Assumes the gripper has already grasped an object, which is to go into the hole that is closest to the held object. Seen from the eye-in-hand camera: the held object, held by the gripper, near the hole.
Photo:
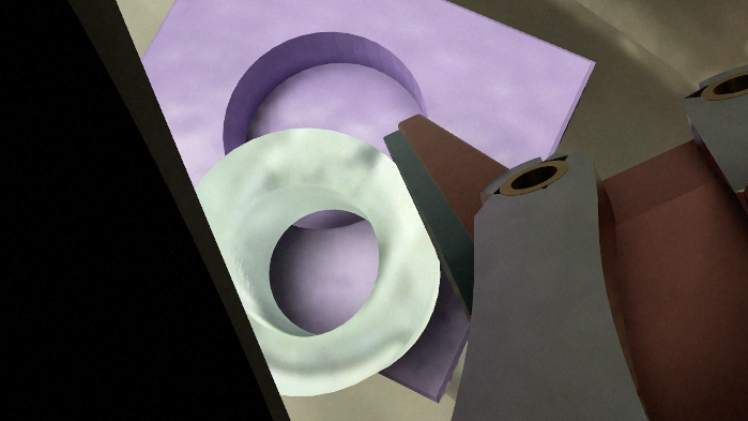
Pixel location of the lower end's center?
[331, 271]

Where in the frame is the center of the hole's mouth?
[324, 127]

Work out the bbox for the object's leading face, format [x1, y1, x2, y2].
[224, 165, 439, 383]

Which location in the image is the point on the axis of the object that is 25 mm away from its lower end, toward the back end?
[304, 259]

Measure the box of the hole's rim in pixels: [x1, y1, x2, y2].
[223, 32, 427, 228]

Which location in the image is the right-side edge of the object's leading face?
[440, 270]

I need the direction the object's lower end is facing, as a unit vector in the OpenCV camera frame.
[0.06, 0.17, 0.98]

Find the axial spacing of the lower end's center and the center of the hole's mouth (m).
0.0112 m

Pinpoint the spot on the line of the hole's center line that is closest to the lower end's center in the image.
[314, 108]

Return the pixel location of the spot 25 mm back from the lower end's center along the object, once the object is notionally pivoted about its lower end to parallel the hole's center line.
[305, 247]

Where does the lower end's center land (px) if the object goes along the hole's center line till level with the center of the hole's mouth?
[340, 280]

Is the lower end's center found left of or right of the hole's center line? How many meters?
right, 0.0037 m

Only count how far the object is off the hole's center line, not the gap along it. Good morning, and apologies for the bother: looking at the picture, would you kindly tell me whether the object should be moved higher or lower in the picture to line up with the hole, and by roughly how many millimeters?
Higher, by 30.1 mm

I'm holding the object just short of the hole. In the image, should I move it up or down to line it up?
up

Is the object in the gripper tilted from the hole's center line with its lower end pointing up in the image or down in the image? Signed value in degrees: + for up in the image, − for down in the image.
4.1

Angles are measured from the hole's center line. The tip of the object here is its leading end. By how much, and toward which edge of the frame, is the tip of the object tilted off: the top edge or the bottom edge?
4.1° toward the top edge
